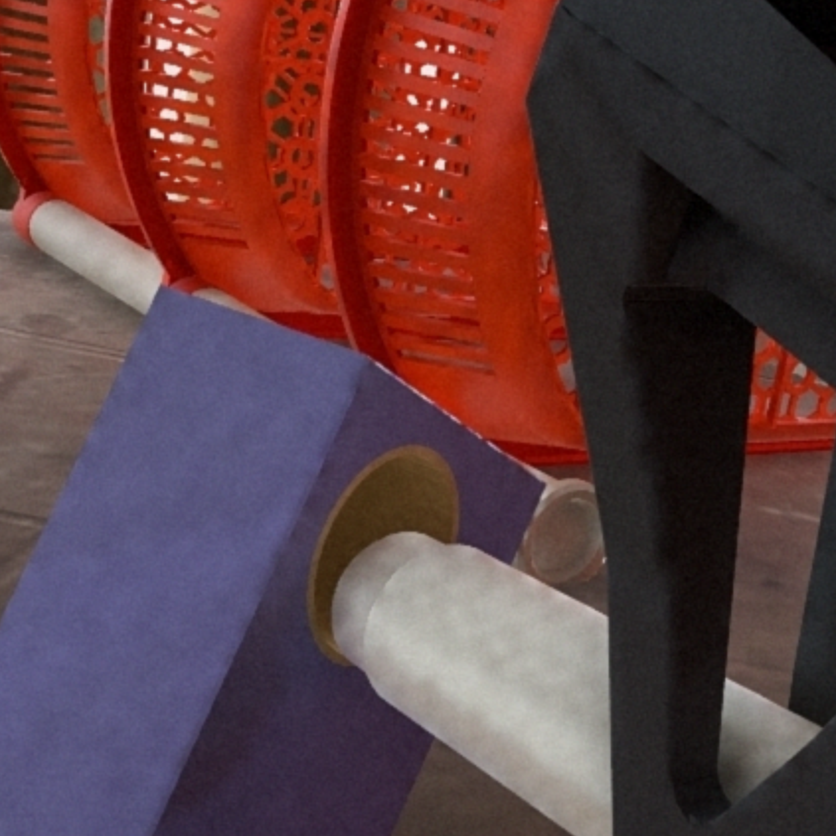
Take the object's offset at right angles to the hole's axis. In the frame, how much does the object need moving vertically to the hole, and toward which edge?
4.9 mm, toward the top edge
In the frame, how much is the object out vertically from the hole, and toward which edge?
4.9 mm, toward the bottom edge
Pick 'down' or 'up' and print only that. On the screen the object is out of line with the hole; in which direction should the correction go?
up
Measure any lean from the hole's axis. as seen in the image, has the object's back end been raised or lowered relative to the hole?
it's been lowered.
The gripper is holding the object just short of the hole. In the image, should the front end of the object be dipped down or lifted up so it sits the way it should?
down
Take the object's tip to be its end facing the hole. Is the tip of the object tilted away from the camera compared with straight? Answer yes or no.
yes
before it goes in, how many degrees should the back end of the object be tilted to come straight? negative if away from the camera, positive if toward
-17°
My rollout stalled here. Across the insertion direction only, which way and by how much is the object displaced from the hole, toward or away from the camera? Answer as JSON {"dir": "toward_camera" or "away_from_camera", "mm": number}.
{"dir": "toward_camera", "mm": 1.7}
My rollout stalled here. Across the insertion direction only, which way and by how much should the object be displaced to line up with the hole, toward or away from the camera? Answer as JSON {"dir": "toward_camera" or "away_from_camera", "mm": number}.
{"dir": "away_from_camera", "mm": 1.7}
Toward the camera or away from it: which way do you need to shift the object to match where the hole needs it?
Away
